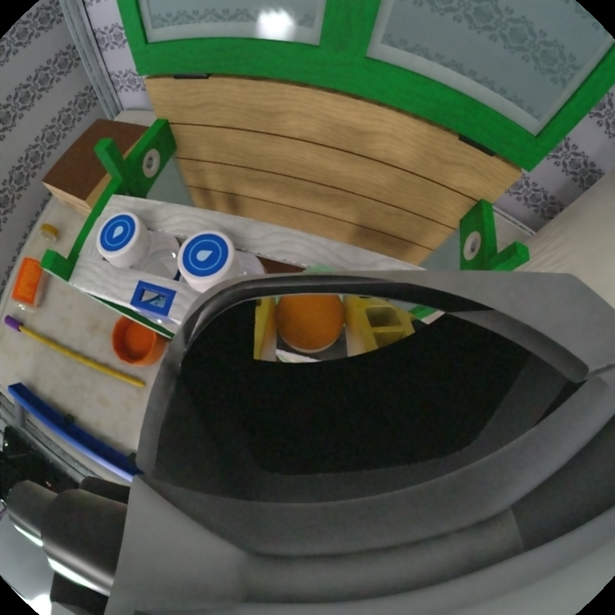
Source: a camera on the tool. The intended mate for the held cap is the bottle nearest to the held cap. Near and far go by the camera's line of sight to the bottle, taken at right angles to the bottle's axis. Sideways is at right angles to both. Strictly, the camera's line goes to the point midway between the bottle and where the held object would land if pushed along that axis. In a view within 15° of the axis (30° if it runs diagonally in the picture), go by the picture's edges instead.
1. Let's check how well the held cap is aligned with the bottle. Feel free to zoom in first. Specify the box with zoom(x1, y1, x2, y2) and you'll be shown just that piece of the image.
zoom(180, 180, 410, 410)
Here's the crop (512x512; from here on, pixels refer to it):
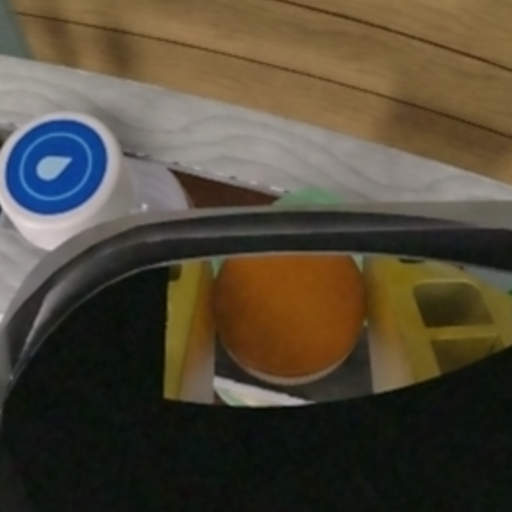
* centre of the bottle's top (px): (314, 240)
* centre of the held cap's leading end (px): (288, 311)
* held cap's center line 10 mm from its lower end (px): (289, 301)
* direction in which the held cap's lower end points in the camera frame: [0.00, 0.23, 0.97]
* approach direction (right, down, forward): [-0.10, 0.27, 0.96]
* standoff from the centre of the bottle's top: 3.4 mm
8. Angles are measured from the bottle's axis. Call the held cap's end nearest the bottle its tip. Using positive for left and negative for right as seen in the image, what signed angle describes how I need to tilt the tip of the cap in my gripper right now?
4°
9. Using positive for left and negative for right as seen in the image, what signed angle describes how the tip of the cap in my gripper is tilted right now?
-4°
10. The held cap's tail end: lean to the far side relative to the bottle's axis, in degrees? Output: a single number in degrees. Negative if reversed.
-4
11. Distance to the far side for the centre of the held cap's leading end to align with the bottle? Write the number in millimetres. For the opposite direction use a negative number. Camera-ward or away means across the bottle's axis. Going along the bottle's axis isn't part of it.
17.7
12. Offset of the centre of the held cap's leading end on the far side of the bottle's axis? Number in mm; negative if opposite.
-17.7
